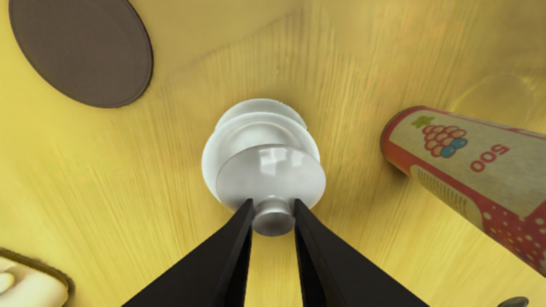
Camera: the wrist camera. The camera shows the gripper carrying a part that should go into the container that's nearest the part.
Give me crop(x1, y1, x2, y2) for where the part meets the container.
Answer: crop(170, 70, 380, 280)
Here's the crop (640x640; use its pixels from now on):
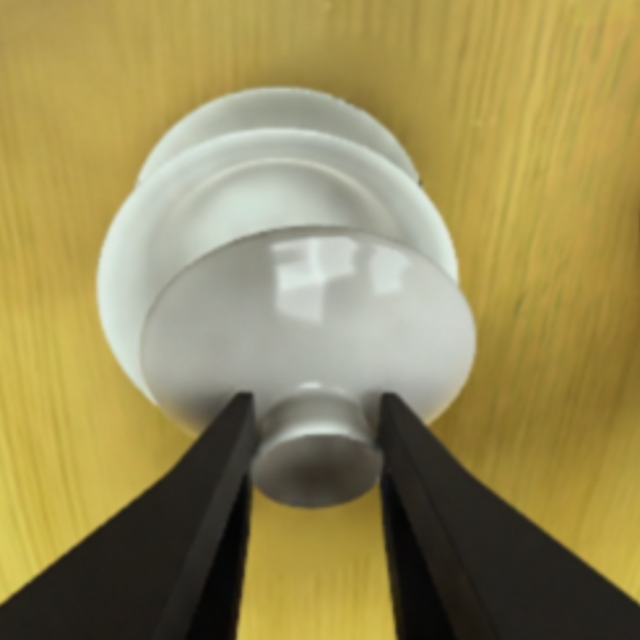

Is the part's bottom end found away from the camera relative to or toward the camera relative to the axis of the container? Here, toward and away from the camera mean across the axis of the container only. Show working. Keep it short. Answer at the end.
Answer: Leading end at (309, 360), container at (280, 307)
Gap along the axis ≈ 14.5 mm
Pushed straight in, it lands at (306, 326)
Its miss has a component of 20.5 px away from the camera
Scale that way ≈ 3.51 px/mm
Offset = 20.5 / 3.51 = 5.8 mm
So: Away

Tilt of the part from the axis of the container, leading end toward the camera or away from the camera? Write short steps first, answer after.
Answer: Leading end at (309, 360)
20 mm back along its center line: (314, 434)
If it were straight, that would be at (314, 419)
The difference has a component of 16.5 px away from the camera
At about 3.99 px/mm, that's 16.5 / 3.99 = 4.1 mm
Its back end leans asin(4.1 / 20) = 12° that way, so its leading end points toward the camera
So: Toward

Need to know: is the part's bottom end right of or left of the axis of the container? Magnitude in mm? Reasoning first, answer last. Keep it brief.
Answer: Leading end at (309, 360), container at (280, 307)
Gap along the axis ≈ 14.5 mm
Pushed straight in, it lands at (306, 326)
Its miss has a component of 25.7 px right
Scale that way ≈ 4.06 px/mm
Offset = 25.7 / 4.06 = 6.3 mm
So: Right, 6.3 mm

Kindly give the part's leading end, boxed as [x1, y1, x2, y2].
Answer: [140, 222, 474, 458]

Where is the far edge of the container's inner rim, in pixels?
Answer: (288, 438)

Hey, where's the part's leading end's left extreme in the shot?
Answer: (143, 368)

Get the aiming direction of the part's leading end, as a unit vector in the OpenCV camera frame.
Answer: [-0.06, -0.59, 0.80]

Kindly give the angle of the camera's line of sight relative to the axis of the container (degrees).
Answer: 30°
